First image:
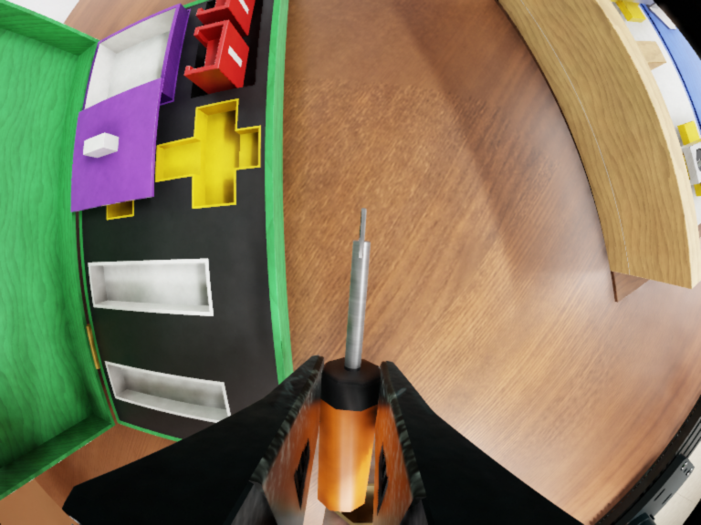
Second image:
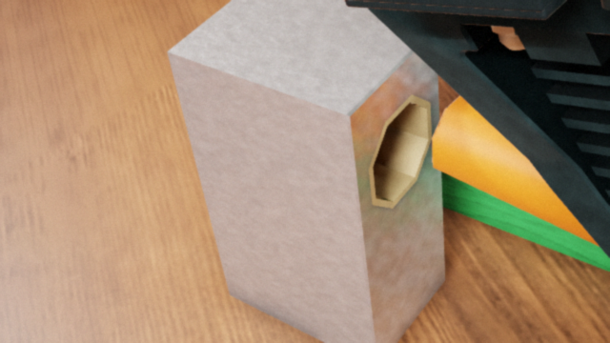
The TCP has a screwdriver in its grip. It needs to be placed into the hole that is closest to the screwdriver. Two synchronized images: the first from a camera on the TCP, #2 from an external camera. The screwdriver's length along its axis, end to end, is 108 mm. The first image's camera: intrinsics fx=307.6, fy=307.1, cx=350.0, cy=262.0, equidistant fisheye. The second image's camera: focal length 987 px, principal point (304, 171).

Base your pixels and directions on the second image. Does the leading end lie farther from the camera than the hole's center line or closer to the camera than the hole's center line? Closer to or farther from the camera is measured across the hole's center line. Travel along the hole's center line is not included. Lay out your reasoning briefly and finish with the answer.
The second image: leading end at (454, 129), hole at (401, 152)
The first image: leading end at (341, 496), hole at (365, 503)
Let g be the gap along the axis, d the offset away from the second image's camera, and s the offset downward in the second image
s ≈ -8.4 mm
In the second image it looks 8.8 mm out along the axis: 0.91 g + 0.42 d + 0.01 s = 8.8
In the first image it looks -9.4 mm across the axis (right is positive): -0.68 d + 0.73 s = -9.4
Solving: g = 7.5 mm, d = 4.8 mm
Answer: Farther
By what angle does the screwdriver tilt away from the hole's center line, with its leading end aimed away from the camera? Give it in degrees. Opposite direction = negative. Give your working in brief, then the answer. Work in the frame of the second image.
If it were straight, the screwdriver would be seen about 67° from end-on
It's seen about 64° from end-on
Its tail end leans 67 - 64 = 3° closer to the camera, so its leading end points farther from the camera
Answer: 3
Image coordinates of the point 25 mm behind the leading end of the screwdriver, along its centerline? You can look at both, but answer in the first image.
(345, 453)
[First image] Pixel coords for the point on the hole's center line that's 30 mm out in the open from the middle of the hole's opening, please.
(365, 454)
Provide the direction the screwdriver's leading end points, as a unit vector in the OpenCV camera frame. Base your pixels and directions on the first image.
[-0.07, 0.99, 0.09]
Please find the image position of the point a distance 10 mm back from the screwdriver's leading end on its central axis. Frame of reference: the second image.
(493, 147)
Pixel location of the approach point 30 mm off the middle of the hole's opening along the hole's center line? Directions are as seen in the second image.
(529, 199)
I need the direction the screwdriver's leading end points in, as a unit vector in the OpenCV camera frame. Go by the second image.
[-0.75, -0.39, 0.54]
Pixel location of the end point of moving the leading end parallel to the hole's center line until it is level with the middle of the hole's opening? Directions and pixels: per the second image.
(423, 119)
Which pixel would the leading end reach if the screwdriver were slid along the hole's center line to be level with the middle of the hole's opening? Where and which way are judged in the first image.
(342, 507)
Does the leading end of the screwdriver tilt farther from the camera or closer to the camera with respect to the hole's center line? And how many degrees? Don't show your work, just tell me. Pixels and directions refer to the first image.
1 degree closer
